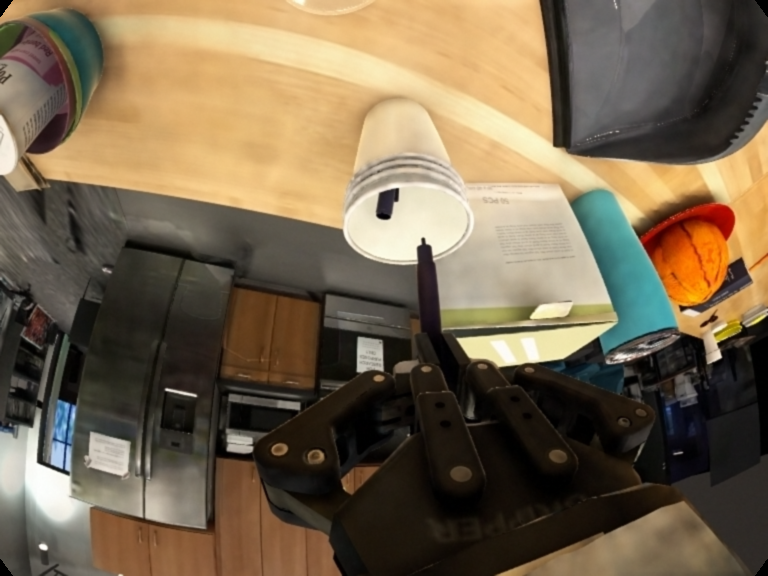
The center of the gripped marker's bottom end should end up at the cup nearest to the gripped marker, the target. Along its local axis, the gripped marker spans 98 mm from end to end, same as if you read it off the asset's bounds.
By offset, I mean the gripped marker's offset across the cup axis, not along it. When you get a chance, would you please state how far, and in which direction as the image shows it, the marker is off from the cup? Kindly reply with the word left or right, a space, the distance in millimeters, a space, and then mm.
right 8.1 mm

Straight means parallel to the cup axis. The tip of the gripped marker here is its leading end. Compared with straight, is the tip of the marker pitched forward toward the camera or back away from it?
The tip is pitched forward toward the camera.

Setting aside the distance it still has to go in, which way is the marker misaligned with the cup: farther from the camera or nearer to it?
Farther
